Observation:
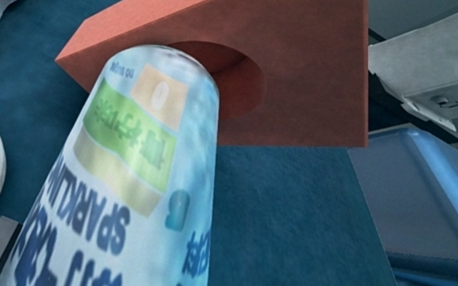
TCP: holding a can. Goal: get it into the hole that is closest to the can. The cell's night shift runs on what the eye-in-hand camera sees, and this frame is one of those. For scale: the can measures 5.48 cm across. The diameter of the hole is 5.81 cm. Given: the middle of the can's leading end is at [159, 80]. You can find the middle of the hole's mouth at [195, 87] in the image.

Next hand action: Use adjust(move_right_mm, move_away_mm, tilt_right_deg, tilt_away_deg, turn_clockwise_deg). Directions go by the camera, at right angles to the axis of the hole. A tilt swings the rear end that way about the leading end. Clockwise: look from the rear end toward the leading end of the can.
adjust(17.4, 1.8, 1, -2, 0)
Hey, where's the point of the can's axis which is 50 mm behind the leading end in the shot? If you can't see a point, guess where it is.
[128, 188]
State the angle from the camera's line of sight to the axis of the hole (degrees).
51.0 degrees
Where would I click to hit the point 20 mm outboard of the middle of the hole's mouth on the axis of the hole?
[190, 124]
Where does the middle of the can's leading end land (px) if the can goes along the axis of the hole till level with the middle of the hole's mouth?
[160, 78]
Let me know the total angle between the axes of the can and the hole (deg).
2.5 degrees
